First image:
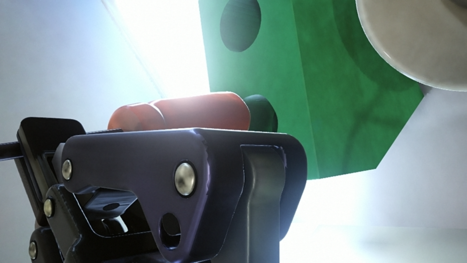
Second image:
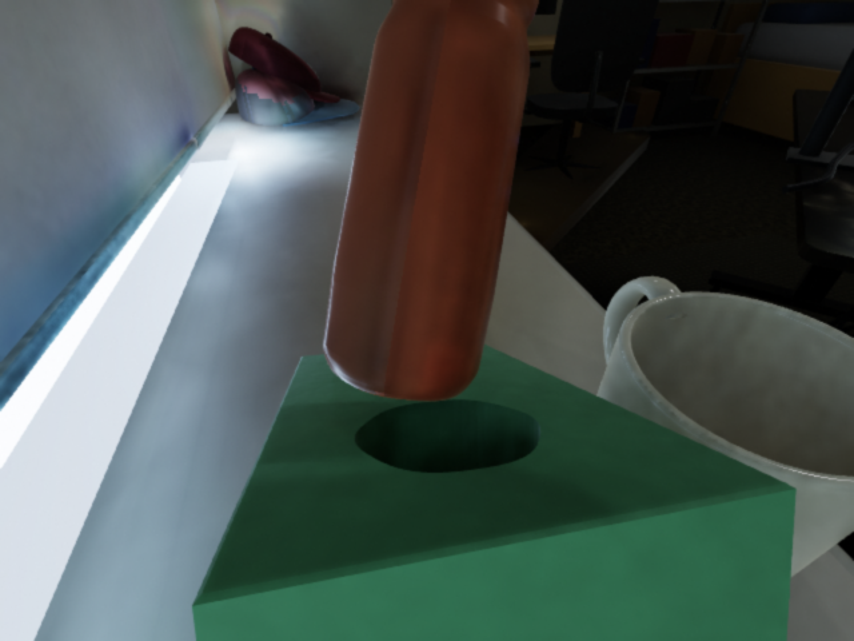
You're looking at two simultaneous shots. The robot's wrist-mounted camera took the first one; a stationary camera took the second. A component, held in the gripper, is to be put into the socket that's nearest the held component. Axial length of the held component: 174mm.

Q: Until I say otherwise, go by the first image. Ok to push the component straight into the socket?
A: Not yet. Tilt the component's back end 5° toward the top of the picture and 12° to the far side, pivoting on its leading end. Shift the component 4.5 mm toward the bottom of the picture and 9.6 mm to the near side. Then push it straight in.
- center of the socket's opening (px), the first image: [254, 125]
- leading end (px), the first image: [230, 118]
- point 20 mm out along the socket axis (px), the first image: [230, 125]
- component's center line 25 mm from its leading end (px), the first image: [205, 122]
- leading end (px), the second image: [399, 374]
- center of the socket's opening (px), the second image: [447, 428]
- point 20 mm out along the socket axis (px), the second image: [443, 332]
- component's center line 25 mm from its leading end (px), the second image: [419, 259]
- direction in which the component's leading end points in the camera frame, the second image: [-0.17, 0.97, 0.19]
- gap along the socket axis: 10.7 mm
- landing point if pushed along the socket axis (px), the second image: [402, 422]
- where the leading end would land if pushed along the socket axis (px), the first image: [242, 118]
